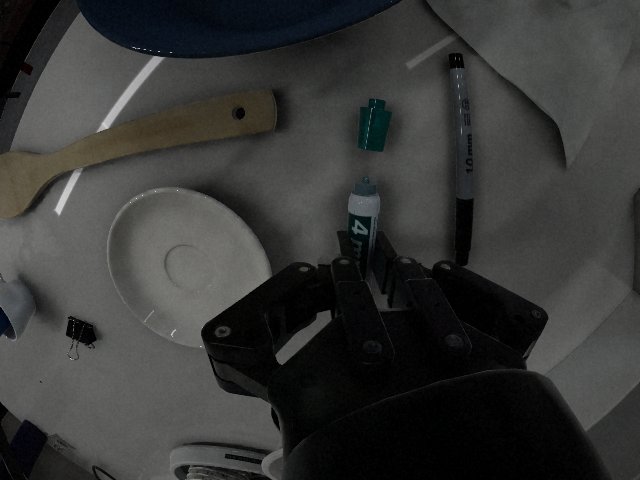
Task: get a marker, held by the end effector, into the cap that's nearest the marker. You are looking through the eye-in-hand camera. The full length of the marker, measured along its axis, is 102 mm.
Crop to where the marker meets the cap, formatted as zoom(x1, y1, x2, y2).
zoom(270, 90, 430, 250)
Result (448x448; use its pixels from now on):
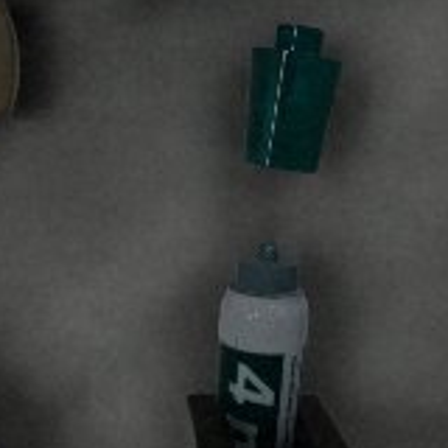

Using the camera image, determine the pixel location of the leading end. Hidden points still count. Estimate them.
(269, 240)

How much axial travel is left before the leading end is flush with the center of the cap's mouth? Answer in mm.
14.0 mm

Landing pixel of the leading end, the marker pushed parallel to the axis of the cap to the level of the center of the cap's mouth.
(280, 169)

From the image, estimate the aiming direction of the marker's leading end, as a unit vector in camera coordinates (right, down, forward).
[0.02, -0.91, -0.42]

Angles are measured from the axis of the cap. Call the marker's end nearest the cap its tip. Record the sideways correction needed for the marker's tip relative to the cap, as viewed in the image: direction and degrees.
Right, 5°

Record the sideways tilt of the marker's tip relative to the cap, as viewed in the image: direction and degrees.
Left, 5°

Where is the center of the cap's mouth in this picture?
(280, 166)

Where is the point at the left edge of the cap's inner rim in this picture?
(246, 160)

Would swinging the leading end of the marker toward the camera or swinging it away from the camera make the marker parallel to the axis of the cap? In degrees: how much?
away, 2°
